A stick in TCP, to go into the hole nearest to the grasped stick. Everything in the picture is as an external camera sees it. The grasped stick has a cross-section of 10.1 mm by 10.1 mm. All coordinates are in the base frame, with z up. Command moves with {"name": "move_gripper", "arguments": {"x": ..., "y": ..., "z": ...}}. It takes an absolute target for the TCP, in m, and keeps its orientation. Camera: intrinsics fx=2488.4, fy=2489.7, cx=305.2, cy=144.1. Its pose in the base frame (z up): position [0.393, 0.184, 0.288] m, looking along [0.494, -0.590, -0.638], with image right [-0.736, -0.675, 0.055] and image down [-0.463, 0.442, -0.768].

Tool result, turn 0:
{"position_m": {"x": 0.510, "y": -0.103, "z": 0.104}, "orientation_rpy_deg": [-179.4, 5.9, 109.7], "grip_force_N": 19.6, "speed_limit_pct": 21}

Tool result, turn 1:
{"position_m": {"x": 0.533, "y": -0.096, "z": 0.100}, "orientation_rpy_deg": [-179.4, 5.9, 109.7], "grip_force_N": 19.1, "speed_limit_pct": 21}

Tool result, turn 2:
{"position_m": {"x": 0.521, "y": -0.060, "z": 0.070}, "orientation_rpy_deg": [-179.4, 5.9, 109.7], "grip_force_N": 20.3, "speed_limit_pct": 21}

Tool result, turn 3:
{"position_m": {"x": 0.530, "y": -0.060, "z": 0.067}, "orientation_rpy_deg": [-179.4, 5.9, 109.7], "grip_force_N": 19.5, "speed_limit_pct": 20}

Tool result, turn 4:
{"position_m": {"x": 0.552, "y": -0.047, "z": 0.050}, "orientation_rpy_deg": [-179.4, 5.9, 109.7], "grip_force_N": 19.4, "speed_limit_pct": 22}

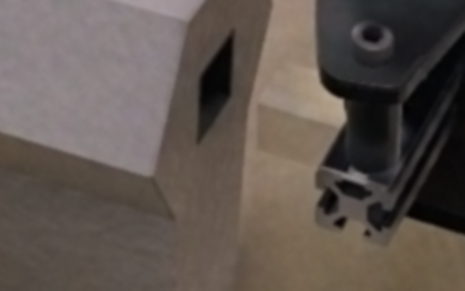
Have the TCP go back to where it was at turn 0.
{"name": "move_gripper", "arguments": {"x": 0.510, "y": -0.103, "z": 0.104}}

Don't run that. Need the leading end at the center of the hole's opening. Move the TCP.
{"name": "move_gripper", "arguments": {"x": 0.559, "y": -0.042, "z": 0.052}}

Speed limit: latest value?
22%

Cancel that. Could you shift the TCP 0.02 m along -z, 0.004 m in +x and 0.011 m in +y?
{"name": "move_gripper", "arguments": {"x": 0.556, "y": -0.036, "z": 0.030}}
